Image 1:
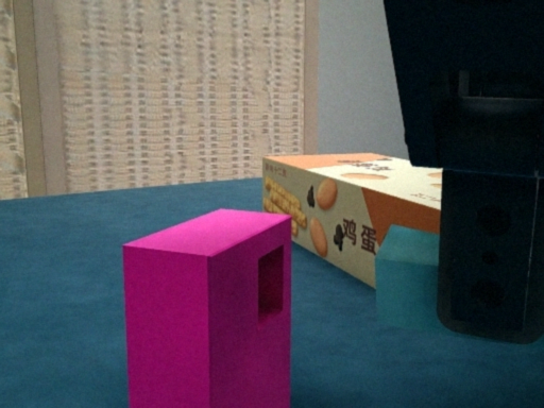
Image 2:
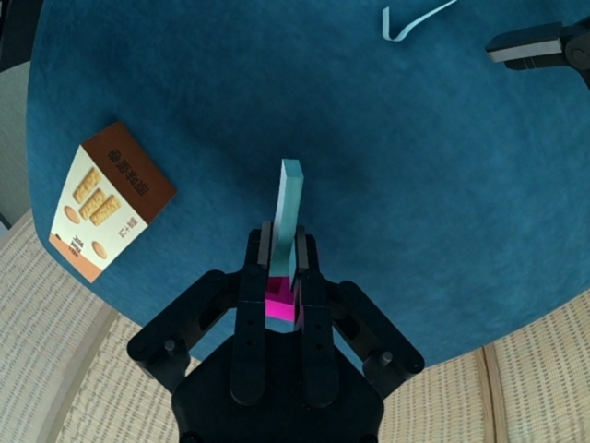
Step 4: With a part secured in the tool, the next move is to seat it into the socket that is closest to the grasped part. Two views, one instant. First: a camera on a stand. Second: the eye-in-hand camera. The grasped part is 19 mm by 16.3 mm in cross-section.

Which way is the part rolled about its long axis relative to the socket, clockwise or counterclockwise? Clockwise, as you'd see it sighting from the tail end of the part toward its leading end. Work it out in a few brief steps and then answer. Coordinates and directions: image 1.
Across its leading end, its midline runs from (383, 240) to (385, 304)
Matched to the socket, that would run from (386, 236) to (382, 309)
So it's rolled about 18° counterclockwise
Answer: counterclockwise
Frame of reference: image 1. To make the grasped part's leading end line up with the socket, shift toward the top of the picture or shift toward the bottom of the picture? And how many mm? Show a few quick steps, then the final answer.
Leading end at (384, 273), socket at (271, 285)
Gap along the axis ≈ 32.4 mm
Pushed straight in, it lands at (265, 258)
Its miss has a component of 26.2 px toward the top of the picture
Scale that way ≈ 3.69 px/mm
Offset = 26.2 / 3.69 = 7.1 mm
Answer: 7.1 mm down
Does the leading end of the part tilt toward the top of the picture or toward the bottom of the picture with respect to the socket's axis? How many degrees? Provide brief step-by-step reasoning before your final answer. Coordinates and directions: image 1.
Leading end at (384, 273)
10 mm back along its center line: (425, 278)
If it were straight, that would be at (425, 278)
The difference has a component of 0.7 px toward the bottom of the picture
At about 4.16 px/mm, that's 0.7 / 4.16 = 0.2 mm
Its tail end leans asin(0.2 / 10) = 1° that way, so its leading end points toward the top of the picture
Answer: 1 deg up
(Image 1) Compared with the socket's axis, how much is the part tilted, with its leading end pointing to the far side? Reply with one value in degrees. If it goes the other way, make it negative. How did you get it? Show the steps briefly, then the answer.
Leading end at (384, 273)
10 mm back along its center line: (425, 278)
If it were straight, that would be at (425, 278)
The difference has a component of 0.0 px to the near side
At about 0.68 px/mm, that's 0.0 / 0.68 = 0.0 mm
Its tail end leans asin(0.0 / 10) = 0° that way
Answer: 0
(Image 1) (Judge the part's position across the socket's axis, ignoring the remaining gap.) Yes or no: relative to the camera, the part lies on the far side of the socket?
No
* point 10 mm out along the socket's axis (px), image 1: (305, 290)
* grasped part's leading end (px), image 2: (275, 265)
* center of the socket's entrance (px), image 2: (270, 282)
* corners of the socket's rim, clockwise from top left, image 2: (263, 270), (283, 275), (278, 294), (256, 289)
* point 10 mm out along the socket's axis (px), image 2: (271, 274)
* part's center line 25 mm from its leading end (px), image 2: (279, 239)
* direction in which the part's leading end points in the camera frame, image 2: [-0.14, 0.76, 0.63]
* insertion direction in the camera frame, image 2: [-0.13, 0.76, 0.64]
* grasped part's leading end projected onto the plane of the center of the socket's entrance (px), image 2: (272, 292)
